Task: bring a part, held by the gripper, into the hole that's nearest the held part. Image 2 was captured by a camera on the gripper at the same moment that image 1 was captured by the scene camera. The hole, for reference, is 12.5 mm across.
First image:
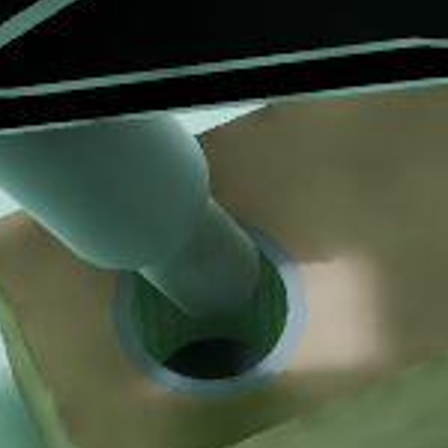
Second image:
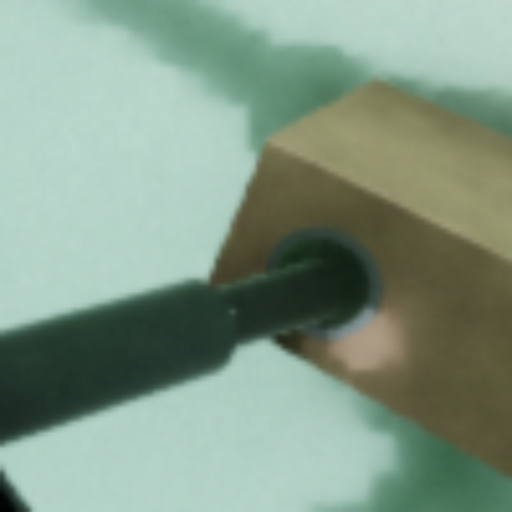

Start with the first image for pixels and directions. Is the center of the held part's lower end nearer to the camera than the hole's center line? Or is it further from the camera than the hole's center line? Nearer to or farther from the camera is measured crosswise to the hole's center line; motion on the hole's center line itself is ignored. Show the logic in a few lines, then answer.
The first image: leading end at (214, 273), hole at (209, 306)
The second image: leading end at (322, 288), hole at (321, 284)
Let g be the gap along the axis, d the offset away from the first image's camera, and s the offset to the right in the first image
s ≈ 0.6 mm
In the first image it looks 2.6 mm out along the axis: 0.37 g + 0.93 d = 2.6
In the second image it looks 0.3 mm out along the axis: 0.49 g - 0.87 d - 0.04 s = 0.3
Solving: g = 3.3 mm, d = 1.5 mm
Answer: further
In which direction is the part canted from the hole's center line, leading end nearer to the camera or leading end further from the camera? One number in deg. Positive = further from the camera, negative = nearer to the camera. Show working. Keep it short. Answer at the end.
Leading end at (214, 273)
20 mm back along its center line: (142, 203)
If it were straight, that would be at (207, 168)
The difference has a component of 25.6 px nearer to the camera
At about 12.77 px/mm, that's 25.6 / 12.77 = 2.0 mm
Its rear end leans asin(2.0 / 20) = 6° that way, so its leading end points further from the camera
Answer: 6
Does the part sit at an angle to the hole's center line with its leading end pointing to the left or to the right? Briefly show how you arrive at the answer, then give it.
Leading end at (214, 273)
20 mm back along its center line: (142, 203)
If it were straight, that would be at (207, 168)
The difference has a component of 67.0 px to the left
At about 13.91 px/mm, that's 67.0 / 13.91 = 4.8 mm
Its rear end leans asin(4.8 / 20) = 14° that way, so its leading end points to the right
Answer: right
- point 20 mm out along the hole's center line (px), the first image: (201, 206)
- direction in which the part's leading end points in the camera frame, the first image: [0.21, 0.18, 0.96]
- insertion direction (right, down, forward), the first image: [-0.02, 0.31, 0.95]
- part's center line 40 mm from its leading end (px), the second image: (92, 359)
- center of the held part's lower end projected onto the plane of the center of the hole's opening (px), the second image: (333, 280)
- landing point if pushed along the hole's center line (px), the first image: (216, 288)
